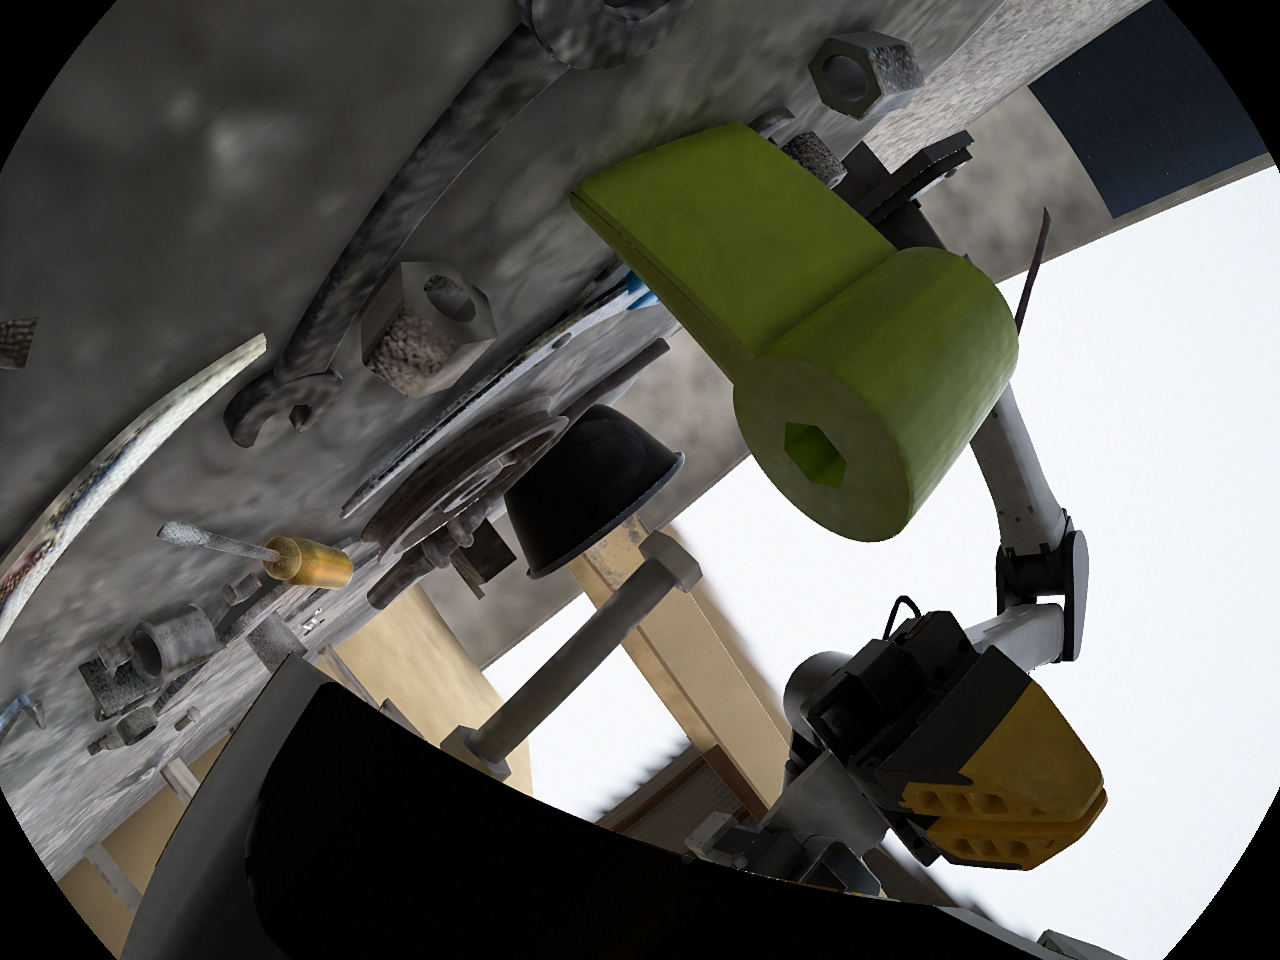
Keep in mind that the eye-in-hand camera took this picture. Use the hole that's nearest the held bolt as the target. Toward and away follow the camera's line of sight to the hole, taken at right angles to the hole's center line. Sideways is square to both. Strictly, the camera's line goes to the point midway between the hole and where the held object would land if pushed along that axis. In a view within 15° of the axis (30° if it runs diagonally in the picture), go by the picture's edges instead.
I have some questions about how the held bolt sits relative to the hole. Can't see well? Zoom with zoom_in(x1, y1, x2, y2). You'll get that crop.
zoom_in(440, 260, 960, 780)
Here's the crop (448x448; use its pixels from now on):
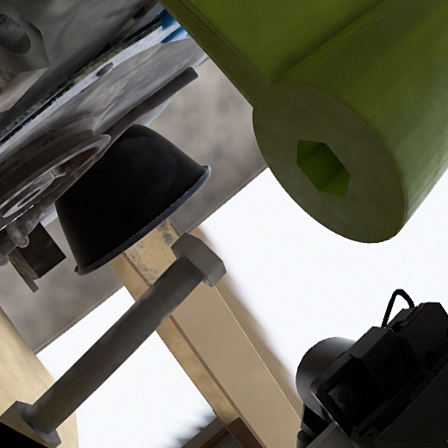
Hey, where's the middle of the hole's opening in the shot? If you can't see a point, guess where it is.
(321, 168)
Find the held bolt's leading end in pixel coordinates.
(205, 252)
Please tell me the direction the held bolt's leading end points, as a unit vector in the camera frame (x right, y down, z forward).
[0.68, -0.68, 0.27]
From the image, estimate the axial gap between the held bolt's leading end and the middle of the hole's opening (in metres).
0.029
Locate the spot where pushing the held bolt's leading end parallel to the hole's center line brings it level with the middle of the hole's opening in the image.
(308, 161)
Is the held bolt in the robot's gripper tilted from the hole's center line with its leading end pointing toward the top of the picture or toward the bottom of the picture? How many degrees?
7° up
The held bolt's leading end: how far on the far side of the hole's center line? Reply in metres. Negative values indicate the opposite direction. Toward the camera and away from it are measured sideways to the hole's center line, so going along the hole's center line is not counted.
0.002
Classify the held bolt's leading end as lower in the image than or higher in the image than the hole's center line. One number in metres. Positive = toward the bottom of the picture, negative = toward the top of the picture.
-0.003
